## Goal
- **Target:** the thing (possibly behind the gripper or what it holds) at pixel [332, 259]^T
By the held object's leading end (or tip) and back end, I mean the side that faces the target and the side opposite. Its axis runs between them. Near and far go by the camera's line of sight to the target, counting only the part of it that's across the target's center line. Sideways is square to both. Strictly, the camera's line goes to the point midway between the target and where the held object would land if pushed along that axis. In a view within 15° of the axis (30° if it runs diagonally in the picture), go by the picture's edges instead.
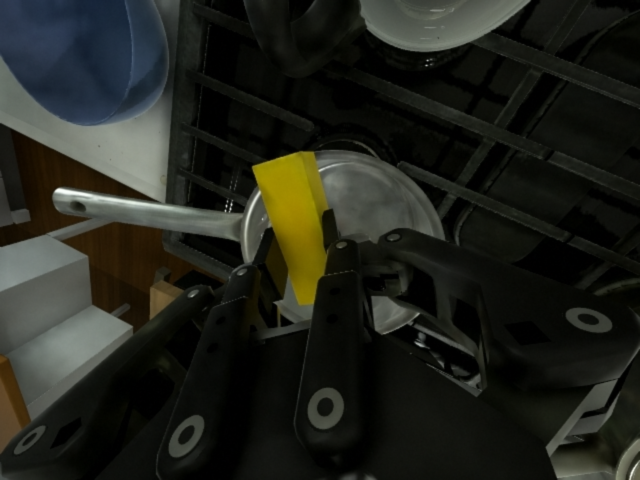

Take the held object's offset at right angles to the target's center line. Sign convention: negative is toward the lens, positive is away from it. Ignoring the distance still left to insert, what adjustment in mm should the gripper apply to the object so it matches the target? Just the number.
28.1

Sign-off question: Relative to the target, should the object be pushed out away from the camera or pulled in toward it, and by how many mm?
Out away from the camera, 28.1 mm

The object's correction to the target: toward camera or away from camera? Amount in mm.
Away from camera, 28.1 mm.

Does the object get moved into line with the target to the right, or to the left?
right

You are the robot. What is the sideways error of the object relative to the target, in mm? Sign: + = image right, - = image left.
-24.3 mm

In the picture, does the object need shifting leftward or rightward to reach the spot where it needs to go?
It needs shifting rightward.

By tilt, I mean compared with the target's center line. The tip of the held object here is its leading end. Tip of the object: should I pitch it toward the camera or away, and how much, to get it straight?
Toward, 3°

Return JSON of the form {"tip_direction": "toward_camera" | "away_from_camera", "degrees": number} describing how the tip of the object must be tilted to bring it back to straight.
{"tip_direction": "toward_camera", "degrees": 3}
